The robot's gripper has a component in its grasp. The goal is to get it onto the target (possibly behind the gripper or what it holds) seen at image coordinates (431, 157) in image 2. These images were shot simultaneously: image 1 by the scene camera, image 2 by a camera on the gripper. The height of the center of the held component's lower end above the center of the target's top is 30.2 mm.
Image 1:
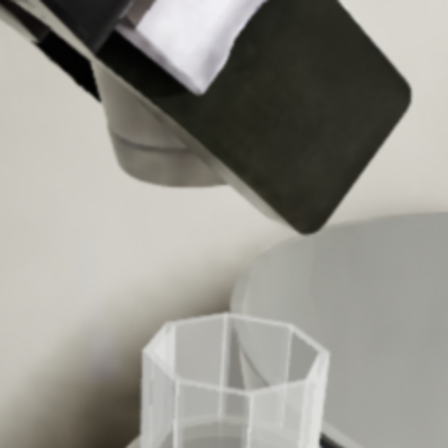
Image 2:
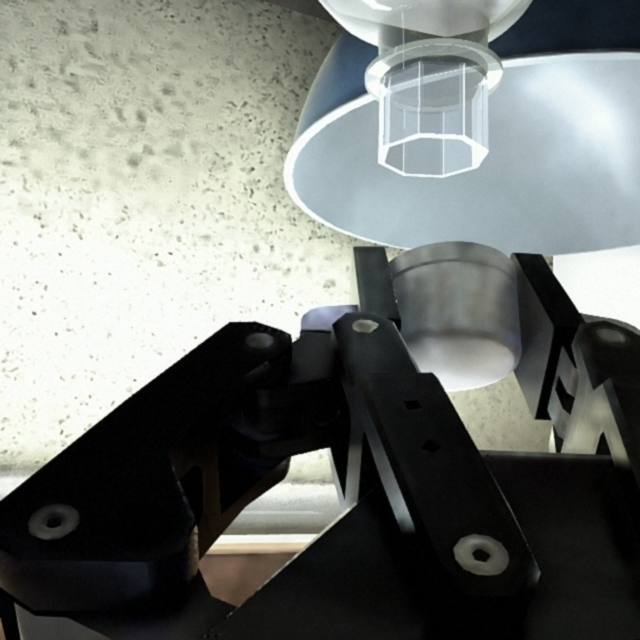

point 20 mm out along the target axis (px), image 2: (430, 238)
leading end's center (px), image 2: (445, 280)
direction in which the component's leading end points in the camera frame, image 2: [0.03, -0.87, 0.50]
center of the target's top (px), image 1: (238, 351)
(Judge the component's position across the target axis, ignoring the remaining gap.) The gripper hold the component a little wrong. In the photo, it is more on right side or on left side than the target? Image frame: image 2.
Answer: Right side
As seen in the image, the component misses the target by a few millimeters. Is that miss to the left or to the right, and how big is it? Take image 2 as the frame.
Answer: To the right, 4 mm
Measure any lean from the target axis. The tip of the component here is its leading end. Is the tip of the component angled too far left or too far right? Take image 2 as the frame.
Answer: Too far left
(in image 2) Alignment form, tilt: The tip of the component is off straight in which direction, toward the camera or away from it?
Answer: The tip is off straight by 19° away from the camera.
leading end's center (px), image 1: (236, 129)
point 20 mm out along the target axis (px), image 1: (249, 214)
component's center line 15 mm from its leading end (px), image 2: (449, 337)
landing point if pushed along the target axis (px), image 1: (221, 341)
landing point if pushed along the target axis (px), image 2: (446, 157)
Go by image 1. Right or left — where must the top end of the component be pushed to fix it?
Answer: It must be pushed to the right.
